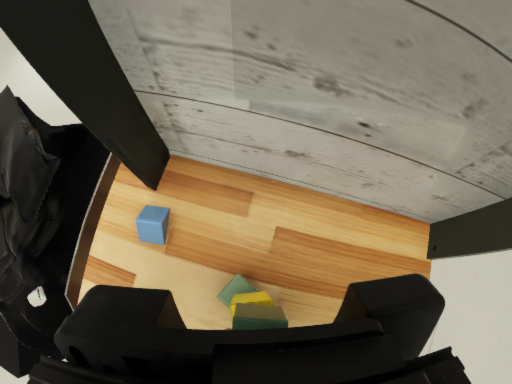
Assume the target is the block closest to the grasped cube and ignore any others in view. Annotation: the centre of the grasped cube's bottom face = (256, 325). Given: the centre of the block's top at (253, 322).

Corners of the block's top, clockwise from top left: (229, 304), (272, 299), (277, 339), (234, 344)
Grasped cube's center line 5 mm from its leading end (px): (257, 328)
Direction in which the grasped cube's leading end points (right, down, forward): [-0.03, 0.14, 0.99]
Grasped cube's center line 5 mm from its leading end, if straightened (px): (257, 327)
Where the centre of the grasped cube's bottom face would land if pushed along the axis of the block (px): (256, 322)
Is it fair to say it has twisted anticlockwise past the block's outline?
No
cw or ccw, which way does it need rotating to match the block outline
ccw
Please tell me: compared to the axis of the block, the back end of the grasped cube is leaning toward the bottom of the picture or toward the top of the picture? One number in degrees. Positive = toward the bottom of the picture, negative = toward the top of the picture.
8
